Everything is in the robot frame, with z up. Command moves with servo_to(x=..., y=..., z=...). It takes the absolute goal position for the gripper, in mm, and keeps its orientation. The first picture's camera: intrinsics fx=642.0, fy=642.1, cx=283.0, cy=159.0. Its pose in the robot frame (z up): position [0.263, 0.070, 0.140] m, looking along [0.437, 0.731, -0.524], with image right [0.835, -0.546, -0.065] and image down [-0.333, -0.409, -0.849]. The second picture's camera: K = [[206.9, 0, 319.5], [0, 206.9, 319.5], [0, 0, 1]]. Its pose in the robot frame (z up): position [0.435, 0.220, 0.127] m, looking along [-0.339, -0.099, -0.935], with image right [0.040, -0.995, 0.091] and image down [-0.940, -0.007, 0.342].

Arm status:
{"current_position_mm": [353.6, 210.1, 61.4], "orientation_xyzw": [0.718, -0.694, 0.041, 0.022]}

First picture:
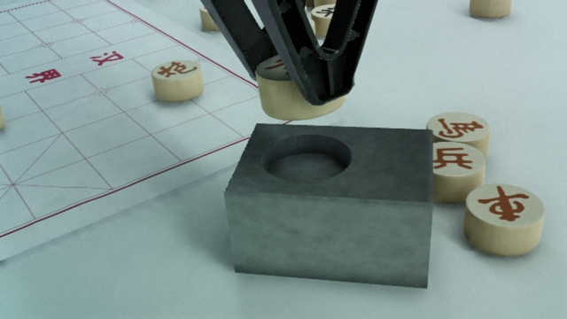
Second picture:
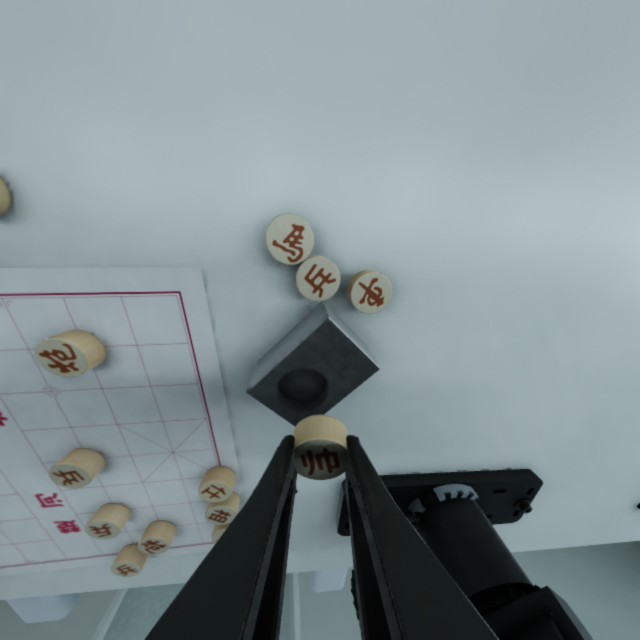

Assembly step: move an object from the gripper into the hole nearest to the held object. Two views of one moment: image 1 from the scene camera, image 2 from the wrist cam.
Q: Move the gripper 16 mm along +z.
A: servo_to(x=353.6, y=210.1, z=77.4)
